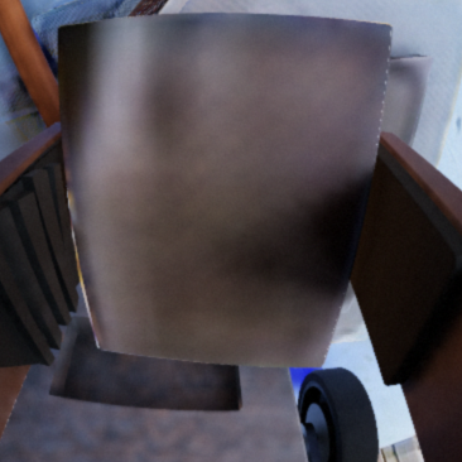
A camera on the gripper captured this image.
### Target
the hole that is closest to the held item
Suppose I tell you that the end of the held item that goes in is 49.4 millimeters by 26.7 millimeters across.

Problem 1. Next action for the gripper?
Tilt the held item's rear end 11 deg closer to the camera, pivoting on its leading end. Twist it 5 deg counterclockwise, as seen from its rear end. Move the held item 19 mm left and 6 mm farther from the camera. Then slide it straight in.
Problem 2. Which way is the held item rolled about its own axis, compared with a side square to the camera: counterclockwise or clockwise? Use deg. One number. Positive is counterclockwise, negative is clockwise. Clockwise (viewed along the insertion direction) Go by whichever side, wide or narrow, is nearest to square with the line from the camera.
-2
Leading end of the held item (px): (213, 329)
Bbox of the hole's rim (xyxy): [47, 315, 243, 410]
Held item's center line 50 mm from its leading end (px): (219, 113)
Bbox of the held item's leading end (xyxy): [99, 289, 324, 369]
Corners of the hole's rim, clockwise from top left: (70, 315), (233, 321), (243, 410), (47, 399)
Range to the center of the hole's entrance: 10.9 cm
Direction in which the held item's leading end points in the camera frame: [-0.05, 0.94, 0.33]
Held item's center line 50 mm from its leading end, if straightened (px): (222, 128)
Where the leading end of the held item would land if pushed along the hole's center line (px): (212, 374)
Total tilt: 11 deg
